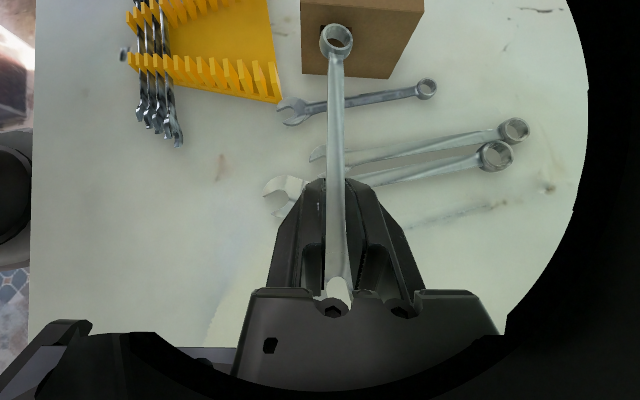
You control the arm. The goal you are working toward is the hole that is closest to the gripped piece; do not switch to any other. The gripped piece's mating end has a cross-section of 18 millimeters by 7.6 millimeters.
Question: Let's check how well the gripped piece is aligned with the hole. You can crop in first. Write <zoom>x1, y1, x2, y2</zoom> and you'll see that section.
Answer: <zoom>250, 0, 440, 190</zoom>
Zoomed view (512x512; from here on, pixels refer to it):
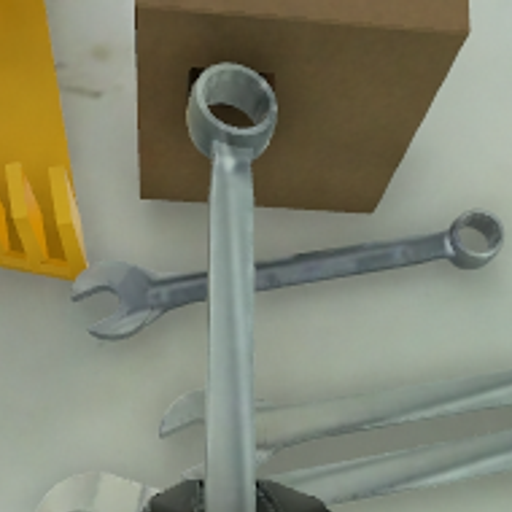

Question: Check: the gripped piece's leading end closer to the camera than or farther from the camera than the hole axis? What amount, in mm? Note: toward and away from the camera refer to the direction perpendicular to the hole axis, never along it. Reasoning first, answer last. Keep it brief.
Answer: Leading end at (232, 78), hole at (230, 89)
Gap along the axis ≈ 3.9 mm
Pushed straight in, it lands at (232, 62)
Its miss has a component of 26.8 px closer to the camera
Scale that way ≈ 4.34 px/mm
Offset = 26.8 / 4.34 = 6.2 mm
Answer: closer, 6.2 mm

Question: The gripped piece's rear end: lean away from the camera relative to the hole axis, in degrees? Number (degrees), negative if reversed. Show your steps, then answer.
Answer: Leading end at (232, 78)
50 mm back along its center line: (230, 297)
If it were straight, that would be at (228, 303)
The difference has a component of 6.2 px closer to the camera
At about 2.87 px/mm, that's 6.2 / 2.87 = 2.2 mm
Its rear end leans asin(2.2 / 50) = 3° that way, so its leading end points farther from the camera
Answer: -3

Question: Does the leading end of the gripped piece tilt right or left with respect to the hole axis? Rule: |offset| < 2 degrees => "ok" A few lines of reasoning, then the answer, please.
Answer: Leading end at (232, 78)
50 mm back along its center line: (230, 297)
If it were straight, that would be at (228, 303)
The difference has a component of 1.1 px right
At about 5.22 px/mm, that's 1.1 / 5.22 = 0.2 mm
Its rear end leans asin(0.2 / 50) = 0° that way
Answer: ok

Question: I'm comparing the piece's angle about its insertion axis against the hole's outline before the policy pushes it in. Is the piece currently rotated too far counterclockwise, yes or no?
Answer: No.

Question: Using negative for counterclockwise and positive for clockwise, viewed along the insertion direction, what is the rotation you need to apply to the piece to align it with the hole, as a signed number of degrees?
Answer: -8°
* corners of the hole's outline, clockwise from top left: (187, 67), (278, 74), (270, 109), (185, 103)
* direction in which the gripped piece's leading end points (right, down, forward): [0.02, -0.98, 0.20]
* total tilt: 2 degrees
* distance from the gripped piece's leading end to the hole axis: 6.2 mm
